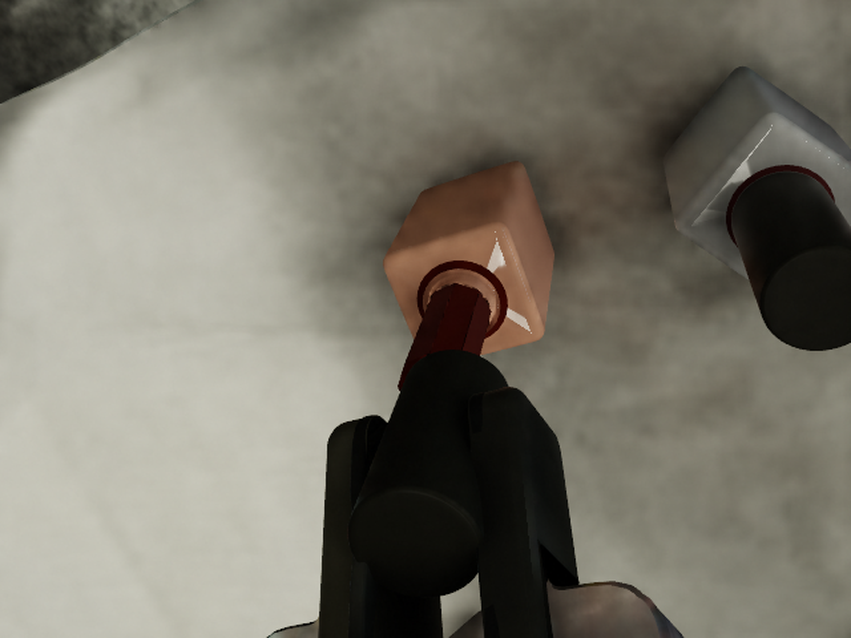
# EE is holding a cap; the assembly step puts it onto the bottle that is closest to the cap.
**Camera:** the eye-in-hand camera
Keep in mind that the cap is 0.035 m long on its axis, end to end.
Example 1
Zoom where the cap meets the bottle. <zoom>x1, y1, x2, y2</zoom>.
<zoom>280, 200, 670, 590</zoom>
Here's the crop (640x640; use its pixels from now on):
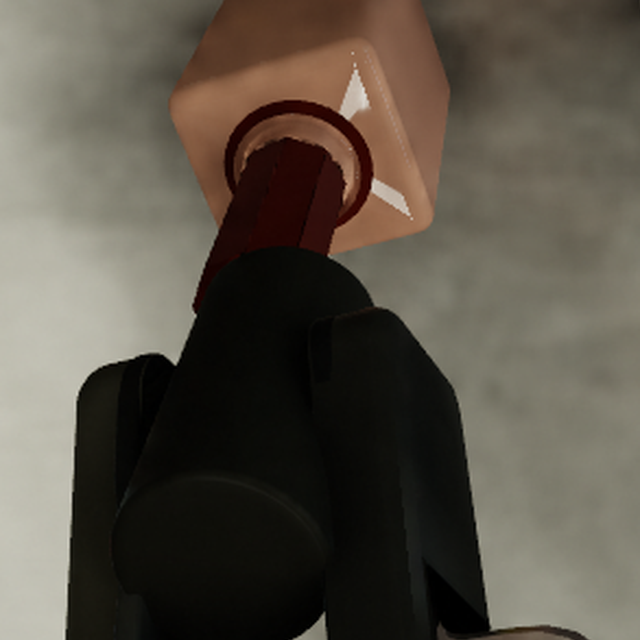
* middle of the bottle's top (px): (253, 306)
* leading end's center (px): (289, 323)
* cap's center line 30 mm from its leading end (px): (231, 527)
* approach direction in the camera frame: [0.18, -0.45, 0.87]
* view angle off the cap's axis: 32 deg
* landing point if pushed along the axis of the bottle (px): (305, 268)
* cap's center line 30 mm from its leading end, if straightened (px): (231, 532)
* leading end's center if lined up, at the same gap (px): (234, 362)

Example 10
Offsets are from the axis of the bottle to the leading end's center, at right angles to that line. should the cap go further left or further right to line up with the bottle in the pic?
further left

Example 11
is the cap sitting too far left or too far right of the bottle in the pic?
too far right

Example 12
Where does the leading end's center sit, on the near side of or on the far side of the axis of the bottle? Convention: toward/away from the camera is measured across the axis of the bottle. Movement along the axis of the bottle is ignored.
near side

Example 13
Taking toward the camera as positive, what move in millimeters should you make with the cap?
-6.1 mm

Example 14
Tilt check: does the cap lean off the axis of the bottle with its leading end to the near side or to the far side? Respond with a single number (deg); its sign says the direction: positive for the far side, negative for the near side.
1
